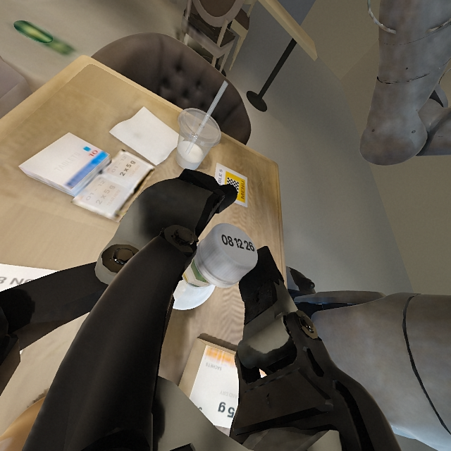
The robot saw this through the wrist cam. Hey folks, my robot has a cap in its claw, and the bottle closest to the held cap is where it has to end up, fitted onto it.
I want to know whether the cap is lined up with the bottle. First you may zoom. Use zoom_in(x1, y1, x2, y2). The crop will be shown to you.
zoom_in(170, 200, 270, 300)
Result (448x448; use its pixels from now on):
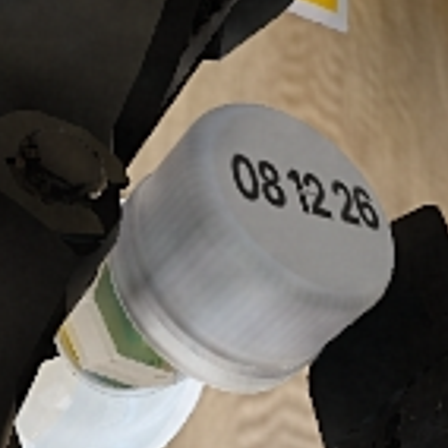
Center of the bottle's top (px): (169, 292)
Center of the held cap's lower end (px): (212, 281)
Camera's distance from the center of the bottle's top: 11.1 cm
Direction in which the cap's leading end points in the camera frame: [-0.53, 0.65, 0.55]
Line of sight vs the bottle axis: 23 degrees
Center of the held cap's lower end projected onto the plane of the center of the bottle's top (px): (170, 296)
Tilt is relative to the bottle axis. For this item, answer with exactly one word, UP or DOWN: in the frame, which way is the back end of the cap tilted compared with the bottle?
UP
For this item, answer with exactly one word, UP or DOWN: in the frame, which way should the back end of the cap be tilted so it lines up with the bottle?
DOWN
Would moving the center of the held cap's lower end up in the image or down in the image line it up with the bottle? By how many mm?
1 mm up
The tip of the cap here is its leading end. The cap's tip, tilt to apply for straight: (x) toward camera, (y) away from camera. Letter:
y
